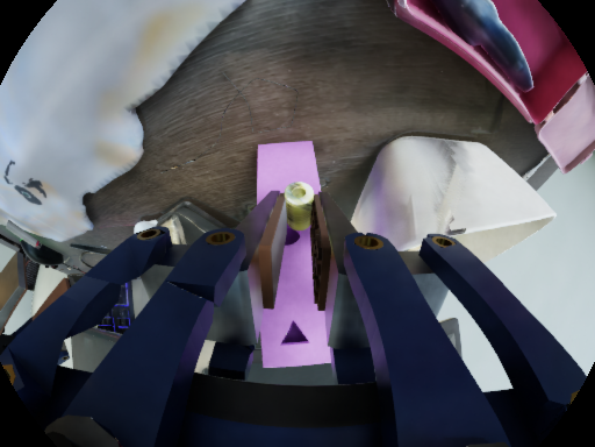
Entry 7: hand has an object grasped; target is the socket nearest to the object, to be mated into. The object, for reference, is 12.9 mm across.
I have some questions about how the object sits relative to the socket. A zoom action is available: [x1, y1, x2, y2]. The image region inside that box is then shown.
[220, 160, 340, 280]
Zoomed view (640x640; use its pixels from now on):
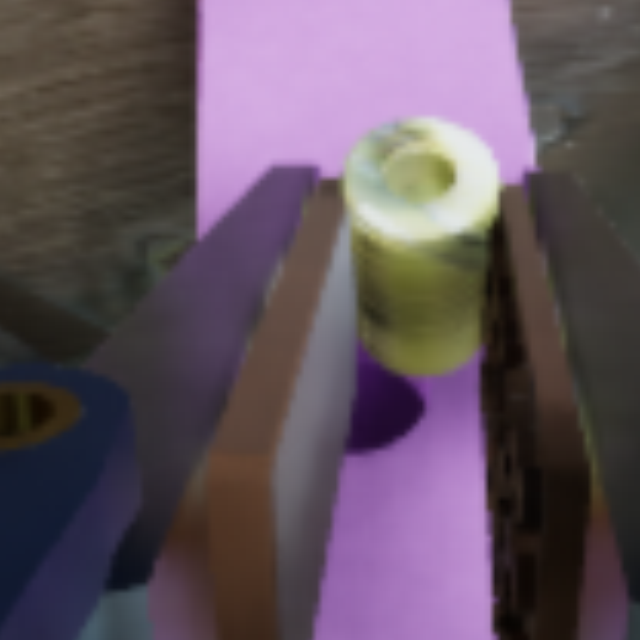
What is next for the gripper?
Swing the object's back end 5 deg towards the camera, pivoting on its leading end. Move the object 7.1 mm left and 1.9 mm towards the camera. Then push it straight in.
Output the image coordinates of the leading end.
(421, 321)
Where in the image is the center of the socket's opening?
(352, 378)
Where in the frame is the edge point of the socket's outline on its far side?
(349, 307)
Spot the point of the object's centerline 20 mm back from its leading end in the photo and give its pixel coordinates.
(421, 193)
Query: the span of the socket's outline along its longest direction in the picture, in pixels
159 px
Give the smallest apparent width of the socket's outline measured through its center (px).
145 px
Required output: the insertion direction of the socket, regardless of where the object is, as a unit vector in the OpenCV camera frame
[0.01, 0.44, 0.90]
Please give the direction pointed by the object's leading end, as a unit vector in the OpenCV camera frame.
[0.01, 0.51, 0.86]
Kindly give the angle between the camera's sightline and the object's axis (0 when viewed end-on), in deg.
31 deg
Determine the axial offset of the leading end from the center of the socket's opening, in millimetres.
8.1 mm
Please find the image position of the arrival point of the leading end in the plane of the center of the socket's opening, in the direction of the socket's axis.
(421, 358)
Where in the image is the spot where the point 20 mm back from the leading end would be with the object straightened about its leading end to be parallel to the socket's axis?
(421, 209)
